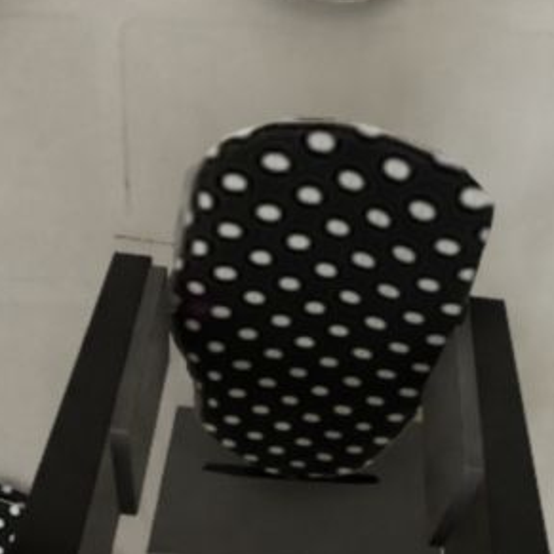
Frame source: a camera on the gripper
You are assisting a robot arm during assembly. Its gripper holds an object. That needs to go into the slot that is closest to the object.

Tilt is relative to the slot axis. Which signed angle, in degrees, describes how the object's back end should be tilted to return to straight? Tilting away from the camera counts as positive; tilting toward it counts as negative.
+7°
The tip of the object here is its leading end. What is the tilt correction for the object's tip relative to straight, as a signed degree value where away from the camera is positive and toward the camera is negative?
-7°
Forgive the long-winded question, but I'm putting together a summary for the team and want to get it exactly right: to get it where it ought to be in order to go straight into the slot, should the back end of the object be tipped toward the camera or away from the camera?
Away
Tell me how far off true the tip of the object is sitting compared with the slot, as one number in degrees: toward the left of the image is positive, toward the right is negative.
4°
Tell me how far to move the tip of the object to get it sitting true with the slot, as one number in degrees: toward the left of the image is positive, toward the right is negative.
-4°
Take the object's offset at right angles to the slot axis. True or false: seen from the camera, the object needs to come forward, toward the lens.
False
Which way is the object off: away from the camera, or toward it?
toward
